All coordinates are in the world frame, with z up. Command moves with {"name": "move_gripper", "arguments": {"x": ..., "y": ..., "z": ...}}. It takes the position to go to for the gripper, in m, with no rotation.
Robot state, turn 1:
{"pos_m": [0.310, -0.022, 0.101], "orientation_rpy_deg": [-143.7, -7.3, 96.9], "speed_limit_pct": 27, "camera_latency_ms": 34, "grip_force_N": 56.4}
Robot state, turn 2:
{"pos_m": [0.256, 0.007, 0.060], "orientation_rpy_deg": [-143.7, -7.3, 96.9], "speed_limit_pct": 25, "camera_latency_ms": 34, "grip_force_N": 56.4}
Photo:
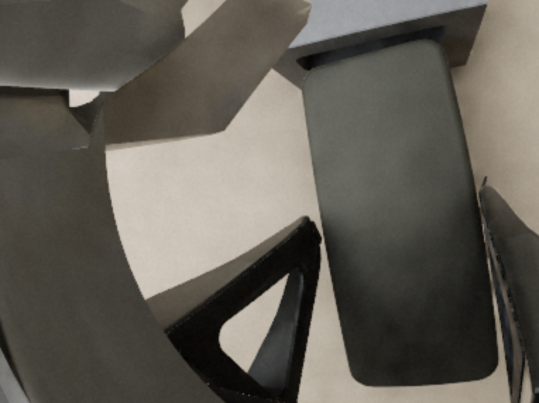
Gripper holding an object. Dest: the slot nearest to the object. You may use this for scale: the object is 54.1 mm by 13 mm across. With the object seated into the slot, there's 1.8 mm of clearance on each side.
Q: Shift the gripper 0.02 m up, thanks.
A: {"name": "move_gripper", "arguments": {"x": 0.256, "y": 0.007, "z": 0.080}}
